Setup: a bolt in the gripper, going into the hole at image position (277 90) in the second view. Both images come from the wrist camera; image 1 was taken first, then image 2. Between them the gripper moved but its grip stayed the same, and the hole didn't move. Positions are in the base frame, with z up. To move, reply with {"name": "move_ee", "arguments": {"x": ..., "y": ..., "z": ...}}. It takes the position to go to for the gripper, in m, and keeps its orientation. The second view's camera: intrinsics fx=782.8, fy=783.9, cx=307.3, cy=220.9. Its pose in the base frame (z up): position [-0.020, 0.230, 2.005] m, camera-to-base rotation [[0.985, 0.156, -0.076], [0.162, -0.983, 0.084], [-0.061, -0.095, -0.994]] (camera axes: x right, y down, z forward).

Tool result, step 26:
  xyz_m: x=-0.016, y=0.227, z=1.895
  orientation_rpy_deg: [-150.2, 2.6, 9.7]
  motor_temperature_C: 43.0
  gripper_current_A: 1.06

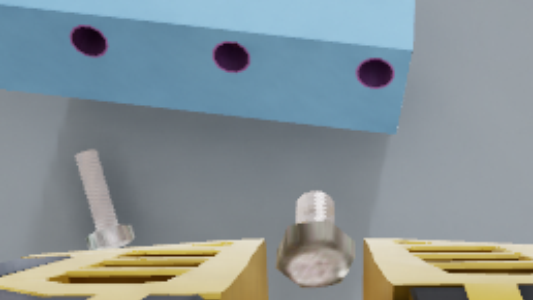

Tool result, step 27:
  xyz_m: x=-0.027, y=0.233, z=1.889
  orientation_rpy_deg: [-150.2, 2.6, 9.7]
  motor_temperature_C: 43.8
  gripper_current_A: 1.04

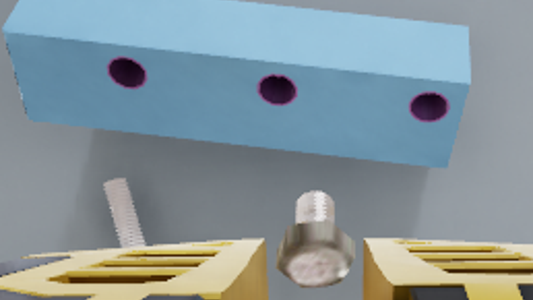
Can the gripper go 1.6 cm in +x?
{"name": "move_ee", "arguments": {"x": -0.011, "y": 0.233, "z": 1.889}}
